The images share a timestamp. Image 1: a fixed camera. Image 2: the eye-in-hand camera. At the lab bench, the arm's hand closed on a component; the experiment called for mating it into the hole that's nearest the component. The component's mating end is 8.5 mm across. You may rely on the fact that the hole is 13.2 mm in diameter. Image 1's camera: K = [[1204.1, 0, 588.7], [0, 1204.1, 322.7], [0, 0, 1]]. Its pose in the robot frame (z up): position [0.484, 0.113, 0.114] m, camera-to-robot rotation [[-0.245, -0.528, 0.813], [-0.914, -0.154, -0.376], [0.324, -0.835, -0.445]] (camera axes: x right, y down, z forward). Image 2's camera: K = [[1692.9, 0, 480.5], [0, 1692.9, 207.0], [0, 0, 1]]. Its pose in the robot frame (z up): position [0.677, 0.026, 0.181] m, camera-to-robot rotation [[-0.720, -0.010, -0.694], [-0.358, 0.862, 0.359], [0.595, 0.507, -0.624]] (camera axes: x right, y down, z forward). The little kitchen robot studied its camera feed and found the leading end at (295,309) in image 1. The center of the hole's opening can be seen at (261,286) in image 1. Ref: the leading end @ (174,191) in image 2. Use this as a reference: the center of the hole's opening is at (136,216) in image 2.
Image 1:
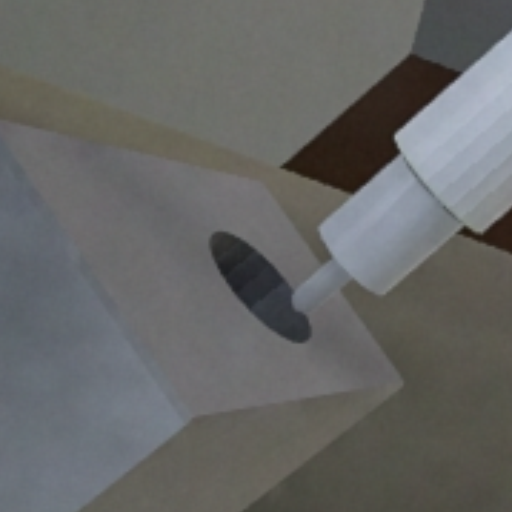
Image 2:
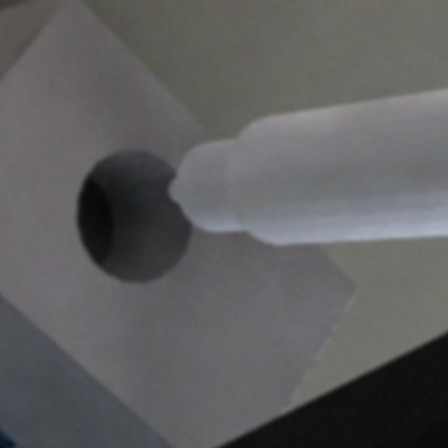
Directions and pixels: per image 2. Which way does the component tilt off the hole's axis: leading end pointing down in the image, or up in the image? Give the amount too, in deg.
Up, 1 deg
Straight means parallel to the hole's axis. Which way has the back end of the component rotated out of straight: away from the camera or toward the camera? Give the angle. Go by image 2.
Toward the camera, 2°
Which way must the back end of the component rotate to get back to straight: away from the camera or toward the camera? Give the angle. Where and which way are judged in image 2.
Away from the camera, 2°
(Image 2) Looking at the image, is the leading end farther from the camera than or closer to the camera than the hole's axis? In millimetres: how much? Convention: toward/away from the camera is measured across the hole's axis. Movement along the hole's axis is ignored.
Farther, 3.7 mm
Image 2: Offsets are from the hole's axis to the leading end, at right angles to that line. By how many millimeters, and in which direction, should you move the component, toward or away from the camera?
3.7 mm toward the camera
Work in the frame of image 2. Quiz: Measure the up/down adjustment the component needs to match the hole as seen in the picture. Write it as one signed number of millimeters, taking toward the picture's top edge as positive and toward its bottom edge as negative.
-1.9 mm
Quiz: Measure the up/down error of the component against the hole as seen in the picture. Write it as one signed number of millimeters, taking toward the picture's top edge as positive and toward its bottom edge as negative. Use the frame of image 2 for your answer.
+1.9 mm
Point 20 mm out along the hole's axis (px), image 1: (423,155)
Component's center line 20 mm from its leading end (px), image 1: (455,169)
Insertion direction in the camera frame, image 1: [-0.79, 0.60, 0.15]
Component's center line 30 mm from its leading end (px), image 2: (359,172)
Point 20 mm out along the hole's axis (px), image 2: (256,200)
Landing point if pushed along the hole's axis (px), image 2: (164,192)
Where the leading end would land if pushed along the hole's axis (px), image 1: (281,321)
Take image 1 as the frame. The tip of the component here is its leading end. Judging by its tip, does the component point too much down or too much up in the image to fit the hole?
down
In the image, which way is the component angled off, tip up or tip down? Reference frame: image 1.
Tip down
